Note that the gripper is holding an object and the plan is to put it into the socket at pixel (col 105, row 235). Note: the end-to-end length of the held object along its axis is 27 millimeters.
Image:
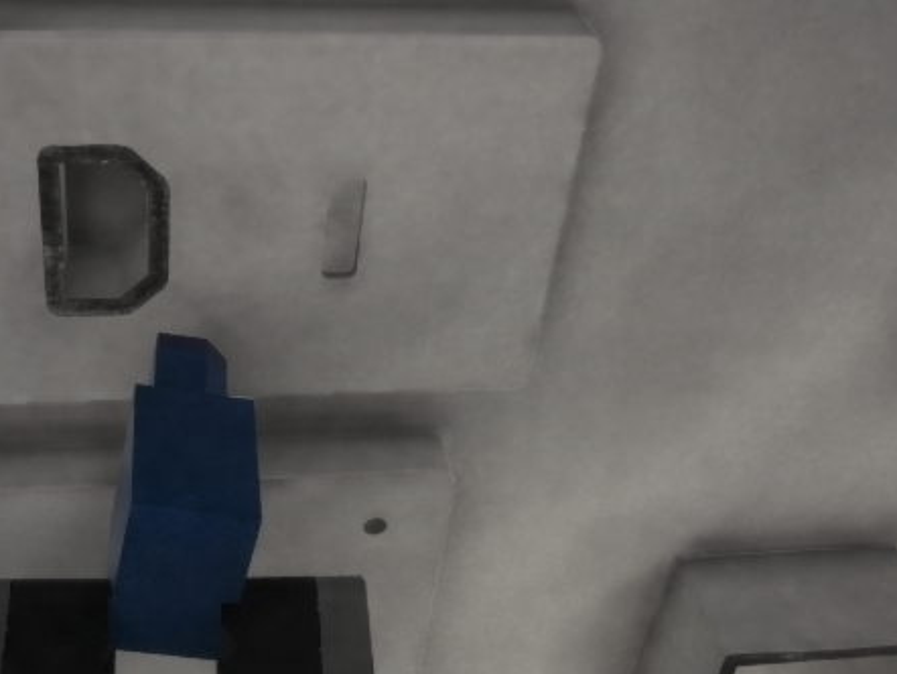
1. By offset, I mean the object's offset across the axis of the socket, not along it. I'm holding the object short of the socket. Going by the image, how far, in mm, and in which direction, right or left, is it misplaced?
7.8 mm, right

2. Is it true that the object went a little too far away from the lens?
Yes

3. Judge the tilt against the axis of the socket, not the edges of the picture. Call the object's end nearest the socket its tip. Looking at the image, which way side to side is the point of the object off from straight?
Right

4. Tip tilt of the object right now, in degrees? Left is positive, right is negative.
-4.9°
